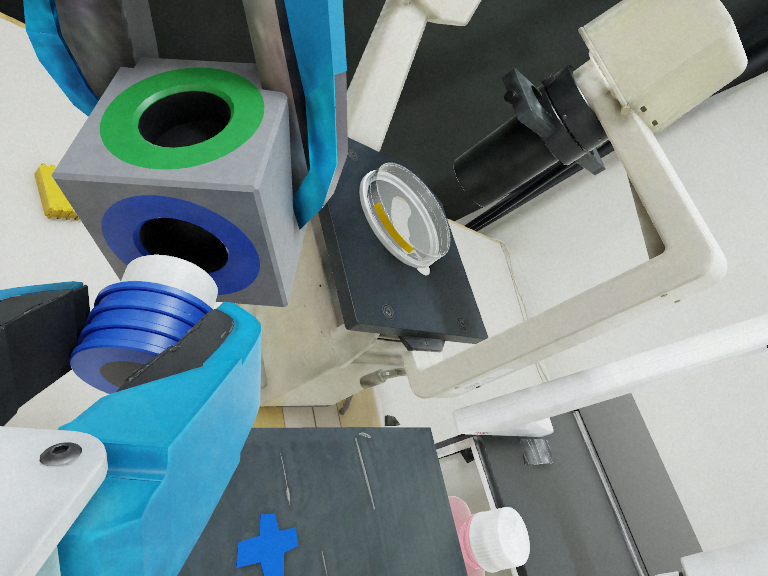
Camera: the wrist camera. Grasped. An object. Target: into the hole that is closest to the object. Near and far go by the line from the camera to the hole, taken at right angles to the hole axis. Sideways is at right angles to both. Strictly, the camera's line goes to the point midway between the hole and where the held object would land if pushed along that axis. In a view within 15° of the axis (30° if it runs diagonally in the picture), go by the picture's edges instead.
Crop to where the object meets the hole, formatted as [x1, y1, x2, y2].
[60, 140, 320, 400]
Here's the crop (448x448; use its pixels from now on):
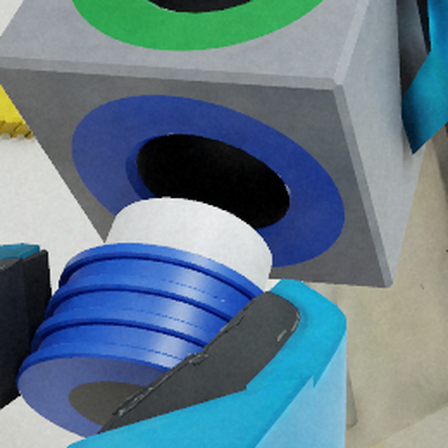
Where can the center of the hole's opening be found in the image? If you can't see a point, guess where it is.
(211, 190)
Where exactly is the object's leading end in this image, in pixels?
(195, 242)
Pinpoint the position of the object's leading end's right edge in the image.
(270, 266)
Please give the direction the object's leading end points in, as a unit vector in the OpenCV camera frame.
[0.06, -0.81, 0.58]
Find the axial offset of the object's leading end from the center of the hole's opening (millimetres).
14 mm
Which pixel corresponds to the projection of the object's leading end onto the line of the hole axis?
(191, 241)
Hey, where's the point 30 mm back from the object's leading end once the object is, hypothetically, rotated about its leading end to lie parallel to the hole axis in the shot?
(146, 368)
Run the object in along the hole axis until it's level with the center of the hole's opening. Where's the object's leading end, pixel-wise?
(215, 191)
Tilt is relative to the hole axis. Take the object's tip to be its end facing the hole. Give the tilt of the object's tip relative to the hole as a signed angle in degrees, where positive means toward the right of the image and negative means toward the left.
-2°
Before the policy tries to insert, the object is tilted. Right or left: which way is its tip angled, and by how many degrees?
Left, 2 degrees
